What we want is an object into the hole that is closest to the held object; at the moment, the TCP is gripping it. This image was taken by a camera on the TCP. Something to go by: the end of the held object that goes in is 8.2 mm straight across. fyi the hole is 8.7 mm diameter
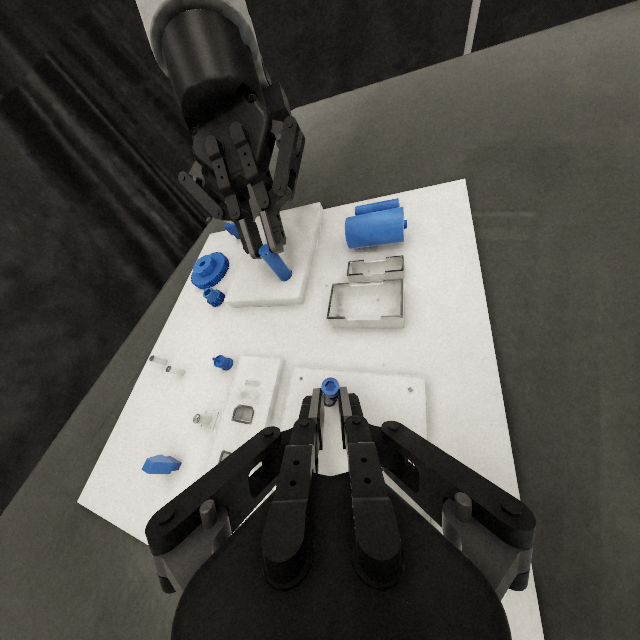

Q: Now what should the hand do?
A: Tilt the object's back end 9° down in the image and 8° away from the camera, pivoting on its leading end. Shift the object 4 mm down in the image and 3 mm away from the camera. Then guide it straight in.
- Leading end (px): [333, 395]
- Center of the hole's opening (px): [329, 398]
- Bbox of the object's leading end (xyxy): [328, 390, 338, 401]
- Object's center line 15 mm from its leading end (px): [331, 390]
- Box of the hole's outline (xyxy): [324, 393, 334, 404]
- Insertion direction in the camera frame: [0.35, 0.44, 0.83]
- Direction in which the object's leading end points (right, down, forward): [0.15, 0.53, 0.83]
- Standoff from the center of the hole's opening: 1 mm
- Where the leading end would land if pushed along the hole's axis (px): [334, 396]
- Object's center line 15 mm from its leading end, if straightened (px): [327, 392]
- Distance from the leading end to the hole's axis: 5 mm
